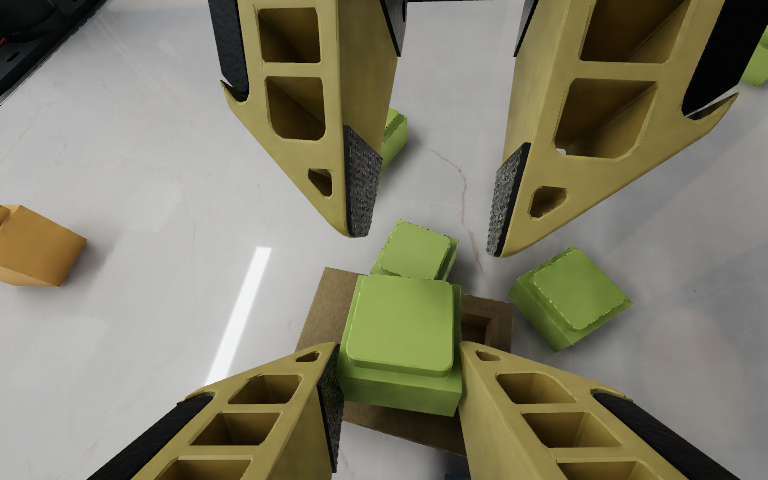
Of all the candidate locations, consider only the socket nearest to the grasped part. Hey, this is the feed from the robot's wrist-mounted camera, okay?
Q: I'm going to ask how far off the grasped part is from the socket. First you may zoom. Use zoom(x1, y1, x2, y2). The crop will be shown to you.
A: zoom(270, 160, 590, 480)
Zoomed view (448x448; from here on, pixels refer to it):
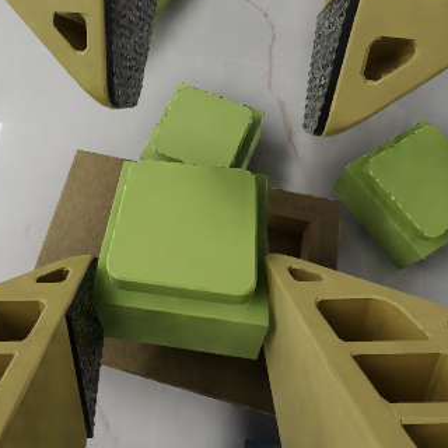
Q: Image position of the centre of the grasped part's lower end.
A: [186, 273]
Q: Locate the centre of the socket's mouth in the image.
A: [238, 271]
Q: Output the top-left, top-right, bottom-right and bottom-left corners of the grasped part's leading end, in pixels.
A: [131, 206], [256, 219], [256, 360], [101, 336]
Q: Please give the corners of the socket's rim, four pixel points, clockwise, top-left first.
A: [188, 196], [311, 221], [298, 361], [159, 323]
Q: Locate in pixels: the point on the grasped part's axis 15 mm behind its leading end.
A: [186, 241]
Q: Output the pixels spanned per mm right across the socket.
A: 4.1
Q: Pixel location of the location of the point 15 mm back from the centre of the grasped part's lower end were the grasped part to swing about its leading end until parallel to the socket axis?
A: [181, 261]
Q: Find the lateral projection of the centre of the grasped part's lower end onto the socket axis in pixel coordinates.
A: [240, 263]
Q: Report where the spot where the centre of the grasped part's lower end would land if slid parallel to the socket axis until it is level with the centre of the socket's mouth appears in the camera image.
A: [188, 280]
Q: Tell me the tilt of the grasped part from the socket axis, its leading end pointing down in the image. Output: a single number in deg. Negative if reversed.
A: 16
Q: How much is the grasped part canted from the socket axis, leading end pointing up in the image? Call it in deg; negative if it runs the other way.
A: -16
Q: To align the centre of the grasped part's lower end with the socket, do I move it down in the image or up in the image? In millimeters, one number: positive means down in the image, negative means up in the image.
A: -2.0
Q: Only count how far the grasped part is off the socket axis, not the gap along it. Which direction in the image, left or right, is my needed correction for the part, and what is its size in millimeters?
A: Right, 12.4 mm
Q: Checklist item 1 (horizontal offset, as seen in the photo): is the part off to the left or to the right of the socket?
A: Left
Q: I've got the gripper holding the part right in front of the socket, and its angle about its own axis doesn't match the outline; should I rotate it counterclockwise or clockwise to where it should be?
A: Rotate it 7° clockwise.
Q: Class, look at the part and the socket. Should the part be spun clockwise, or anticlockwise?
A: clockwise
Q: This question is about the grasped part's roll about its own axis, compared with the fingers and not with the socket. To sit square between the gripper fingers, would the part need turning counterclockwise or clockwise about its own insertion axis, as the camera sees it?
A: Counterclockwise
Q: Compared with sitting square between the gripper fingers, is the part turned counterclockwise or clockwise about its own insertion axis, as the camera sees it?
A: Clockwise
